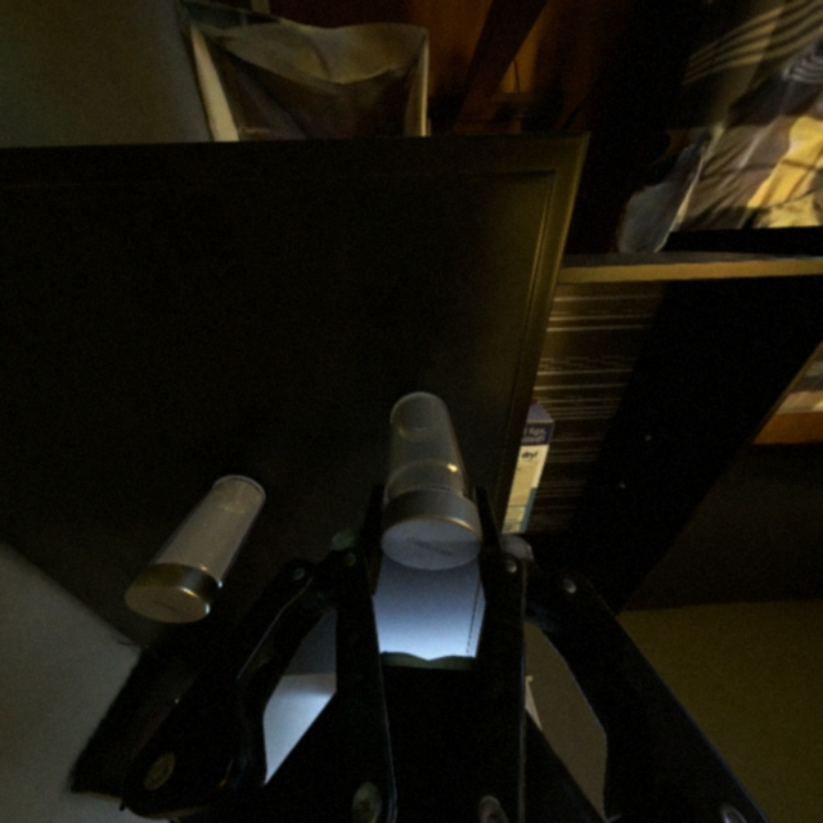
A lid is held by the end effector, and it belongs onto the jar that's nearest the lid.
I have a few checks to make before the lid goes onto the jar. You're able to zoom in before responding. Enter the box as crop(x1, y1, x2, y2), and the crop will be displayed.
crop(330, 430, 490, 590)
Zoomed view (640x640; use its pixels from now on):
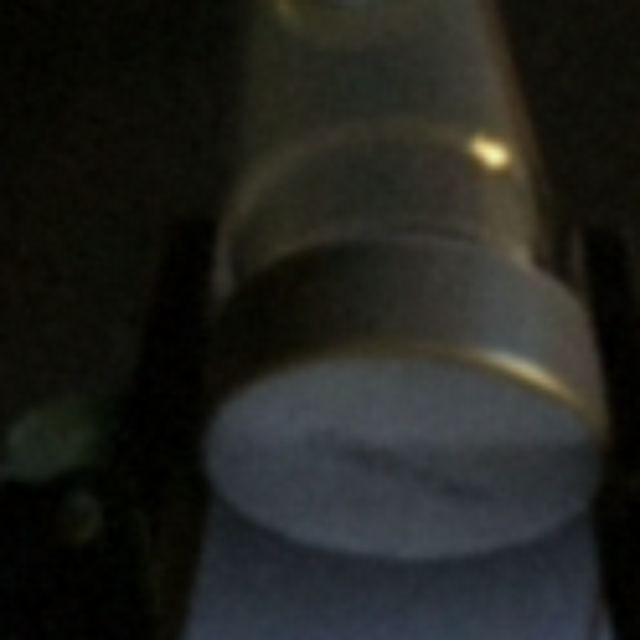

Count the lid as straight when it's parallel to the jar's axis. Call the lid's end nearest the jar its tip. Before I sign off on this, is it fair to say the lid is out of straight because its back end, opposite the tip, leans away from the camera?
Yes

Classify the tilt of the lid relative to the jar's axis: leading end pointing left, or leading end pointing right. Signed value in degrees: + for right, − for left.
6

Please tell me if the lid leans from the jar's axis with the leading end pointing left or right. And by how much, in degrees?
Right, 6°

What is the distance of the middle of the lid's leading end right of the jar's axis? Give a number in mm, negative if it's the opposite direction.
0.1

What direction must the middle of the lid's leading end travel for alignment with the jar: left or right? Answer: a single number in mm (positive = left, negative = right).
0.1
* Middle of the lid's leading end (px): [399, 351]
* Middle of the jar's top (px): [388, 254]
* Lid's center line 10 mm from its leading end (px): [399, 433]
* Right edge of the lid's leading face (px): [594, 349]
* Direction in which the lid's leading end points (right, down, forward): [0.05, -0.60, 0.79]
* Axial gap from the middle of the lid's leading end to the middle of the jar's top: 14.6 mm
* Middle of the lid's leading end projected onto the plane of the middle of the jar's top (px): [389, 256]
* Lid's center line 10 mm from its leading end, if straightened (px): [407, 427]
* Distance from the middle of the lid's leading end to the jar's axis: 0.3 mm
